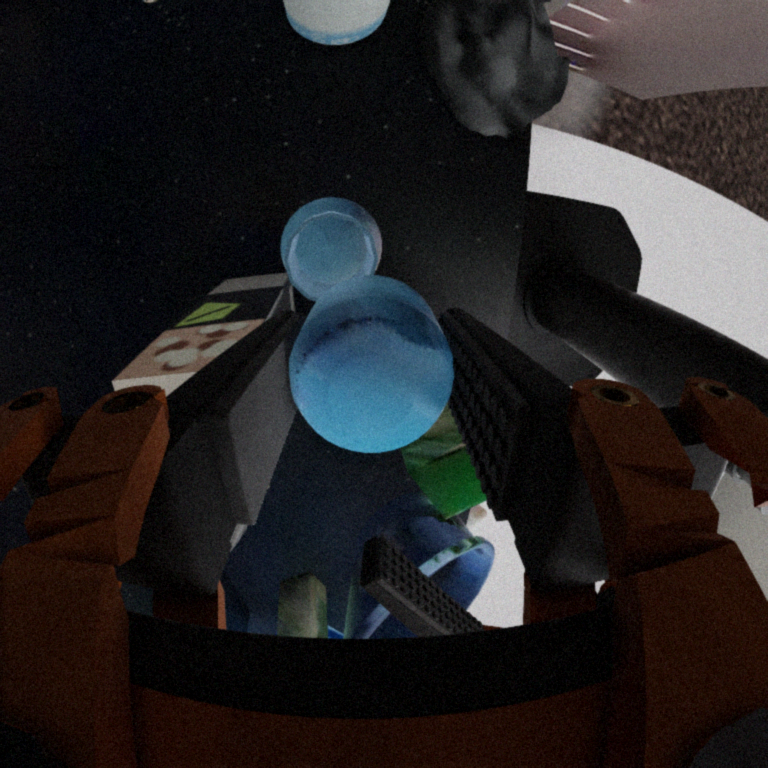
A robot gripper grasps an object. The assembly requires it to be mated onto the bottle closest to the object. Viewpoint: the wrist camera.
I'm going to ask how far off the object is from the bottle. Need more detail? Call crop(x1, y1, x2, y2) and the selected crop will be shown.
crop(240, 180, 530, 470)
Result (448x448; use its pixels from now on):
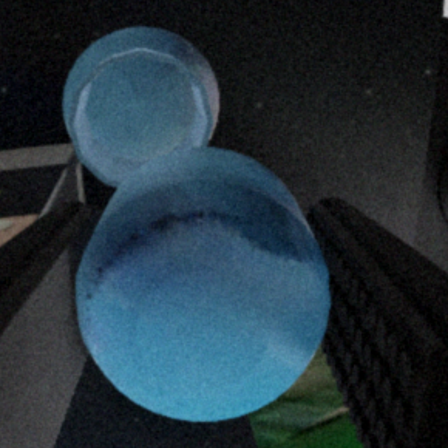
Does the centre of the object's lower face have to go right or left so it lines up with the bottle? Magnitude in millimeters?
left, 10.6 mm
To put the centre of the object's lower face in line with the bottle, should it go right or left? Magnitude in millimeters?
left, 10.6 mm
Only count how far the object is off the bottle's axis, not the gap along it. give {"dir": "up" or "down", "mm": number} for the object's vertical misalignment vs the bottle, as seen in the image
{"dir": "down", "mm": 19.3}
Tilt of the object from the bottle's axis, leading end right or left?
right
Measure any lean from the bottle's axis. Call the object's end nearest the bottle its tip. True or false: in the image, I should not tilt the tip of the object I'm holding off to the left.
False
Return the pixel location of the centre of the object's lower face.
x=202, y=250
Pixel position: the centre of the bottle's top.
x=140, y=122
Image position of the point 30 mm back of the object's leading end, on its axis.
x=202, y=324
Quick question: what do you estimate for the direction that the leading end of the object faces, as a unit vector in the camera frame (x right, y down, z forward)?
[-0.03, -0.44, 0.90]
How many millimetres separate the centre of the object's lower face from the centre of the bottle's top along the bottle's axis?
Unclear when looking along the axis: probably 29 to 44 mm. A side view would help.
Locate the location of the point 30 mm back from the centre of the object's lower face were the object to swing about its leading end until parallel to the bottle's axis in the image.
x=223, y=325
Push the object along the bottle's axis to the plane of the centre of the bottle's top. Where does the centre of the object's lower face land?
x=189, y=202
